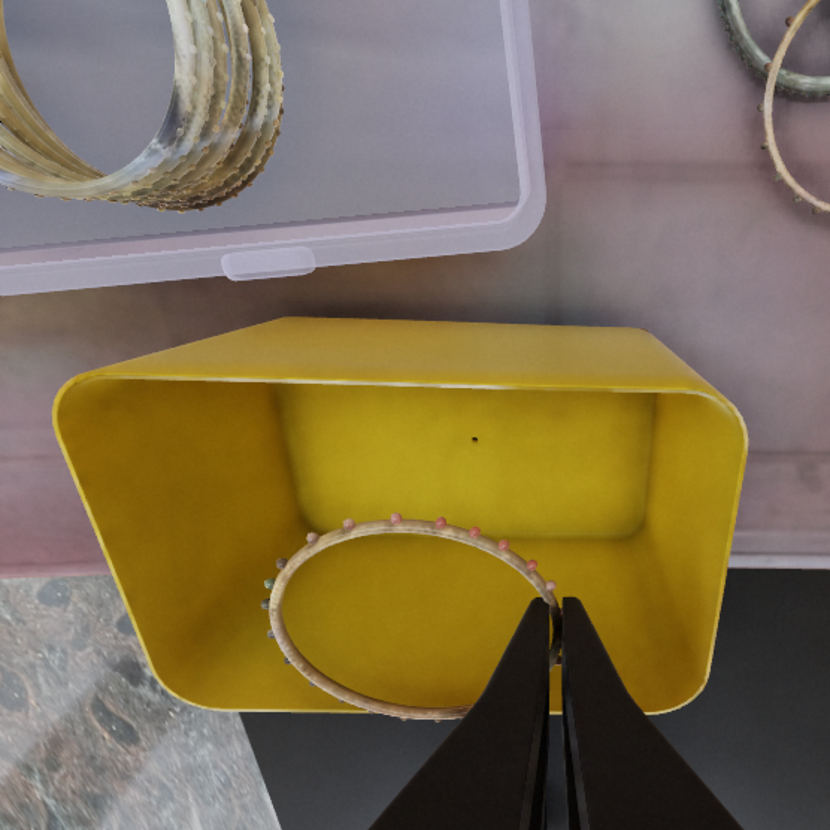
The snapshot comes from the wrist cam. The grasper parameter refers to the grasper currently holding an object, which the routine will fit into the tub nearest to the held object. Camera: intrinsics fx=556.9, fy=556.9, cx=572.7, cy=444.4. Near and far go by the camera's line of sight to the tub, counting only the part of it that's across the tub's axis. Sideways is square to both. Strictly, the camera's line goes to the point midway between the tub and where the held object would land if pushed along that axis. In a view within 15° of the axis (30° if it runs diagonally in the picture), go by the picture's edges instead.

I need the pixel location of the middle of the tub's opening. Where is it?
(420, 569)
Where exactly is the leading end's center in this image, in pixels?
(421, 626)
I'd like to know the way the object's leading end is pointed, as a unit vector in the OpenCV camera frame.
[-0.02, -0.53, 0.85]
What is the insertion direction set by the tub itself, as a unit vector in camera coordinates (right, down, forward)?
[-0.01, -0.42, 0.91]
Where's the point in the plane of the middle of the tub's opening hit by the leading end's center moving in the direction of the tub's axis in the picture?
(433, 592)
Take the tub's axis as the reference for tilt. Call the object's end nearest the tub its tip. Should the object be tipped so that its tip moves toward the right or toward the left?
Its tip should move toward the right.
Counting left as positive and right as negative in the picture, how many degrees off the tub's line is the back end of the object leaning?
-3°
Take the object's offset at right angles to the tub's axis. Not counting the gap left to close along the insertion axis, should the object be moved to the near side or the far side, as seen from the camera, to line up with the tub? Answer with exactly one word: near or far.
near
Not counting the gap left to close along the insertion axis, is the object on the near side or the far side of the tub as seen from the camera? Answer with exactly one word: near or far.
far
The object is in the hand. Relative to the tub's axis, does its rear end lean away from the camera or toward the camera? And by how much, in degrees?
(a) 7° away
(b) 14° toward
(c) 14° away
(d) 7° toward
a
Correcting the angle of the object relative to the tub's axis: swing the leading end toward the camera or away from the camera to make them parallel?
away
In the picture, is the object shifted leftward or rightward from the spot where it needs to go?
It's shifted rightward.
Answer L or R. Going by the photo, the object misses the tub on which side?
R
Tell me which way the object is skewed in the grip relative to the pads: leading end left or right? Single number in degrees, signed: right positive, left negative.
0
